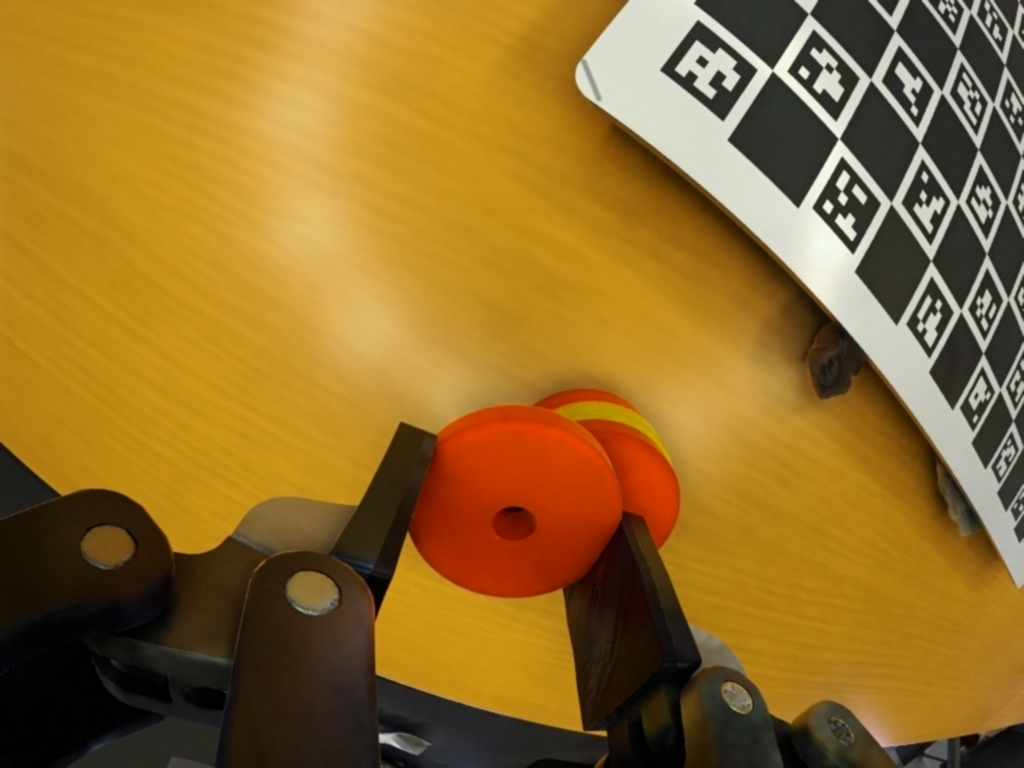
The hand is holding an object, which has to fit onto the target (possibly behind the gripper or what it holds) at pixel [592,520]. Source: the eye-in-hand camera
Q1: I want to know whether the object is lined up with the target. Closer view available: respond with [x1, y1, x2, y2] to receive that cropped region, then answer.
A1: [230, 120, 790, 680]
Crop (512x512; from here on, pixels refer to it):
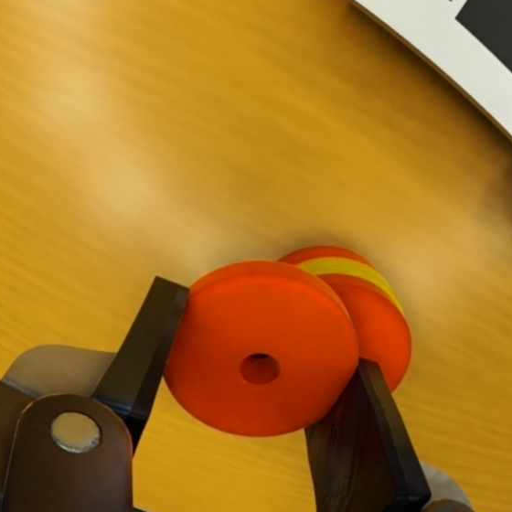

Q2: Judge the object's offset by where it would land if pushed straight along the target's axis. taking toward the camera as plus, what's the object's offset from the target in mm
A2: +10.5 mm

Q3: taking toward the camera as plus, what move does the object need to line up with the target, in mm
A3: -10.5 mm

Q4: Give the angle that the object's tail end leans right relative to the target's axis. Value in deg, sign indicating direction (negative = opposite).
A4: 0
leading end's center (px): [258, 343]
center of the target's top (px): [331, 365]
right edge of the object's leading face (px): [350, 329]
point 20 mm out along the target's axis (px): [347, 428]
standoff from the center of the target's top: 2.7 mm
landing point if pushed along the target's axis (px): [258, 336]
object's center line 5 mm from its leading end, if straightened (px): [259, 357]
